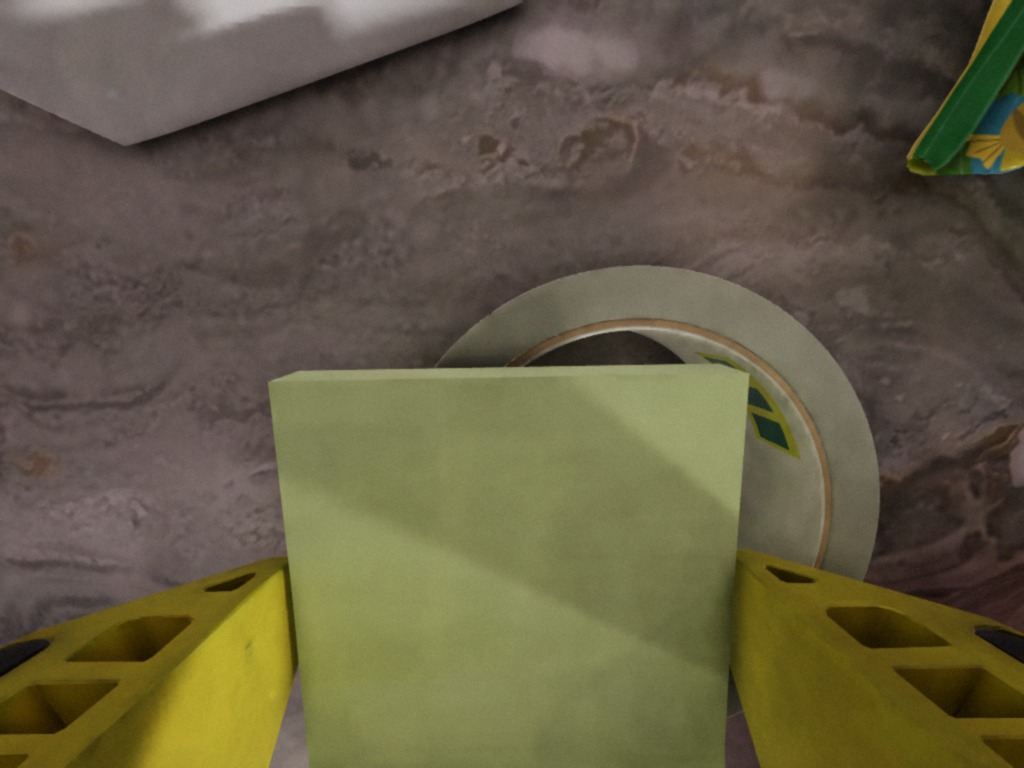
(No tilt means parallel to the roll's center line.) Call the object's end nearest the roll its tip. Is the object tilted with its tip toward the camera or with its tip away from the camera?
It's tilted 3° with its tip toward the camera.

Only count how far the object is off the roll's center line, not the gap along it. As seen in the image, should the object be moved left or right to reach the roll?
Right

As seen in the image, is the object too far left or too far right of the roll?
Too far left
